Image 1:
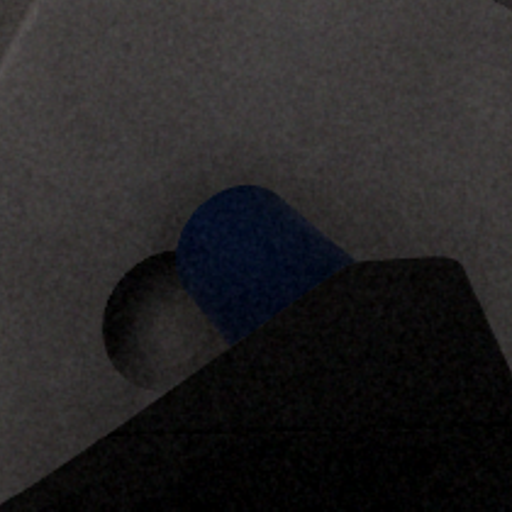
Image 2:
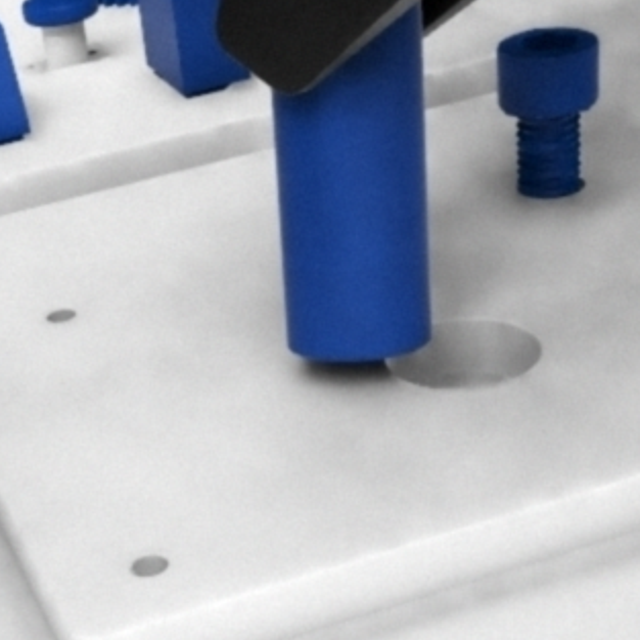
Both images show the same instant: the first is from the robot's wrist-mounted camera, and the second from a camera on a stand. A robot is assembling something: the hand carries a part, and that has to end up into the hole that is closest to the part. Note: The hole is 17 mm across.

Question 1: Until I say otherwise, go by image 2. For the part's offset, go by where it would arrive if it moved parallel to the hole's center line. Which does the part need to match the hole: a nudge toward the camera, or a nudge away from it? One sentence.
It needs a nudge away from the camera.
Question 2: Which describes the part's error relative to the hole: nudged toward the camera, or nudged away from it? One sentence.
It's nudged toward the camera.
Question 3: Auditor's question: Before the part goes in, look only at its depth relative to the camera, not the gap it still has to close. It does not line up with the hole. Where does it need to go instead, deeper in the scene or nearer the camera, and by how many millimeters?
Deeper in the scene, 3.2 mm
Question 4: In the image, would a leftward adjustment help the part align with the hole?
No
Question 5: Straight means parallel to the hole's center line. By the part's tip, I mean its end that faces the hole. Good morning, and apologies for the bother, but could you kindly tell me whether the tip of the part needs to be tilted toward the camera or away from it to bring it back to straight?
Away
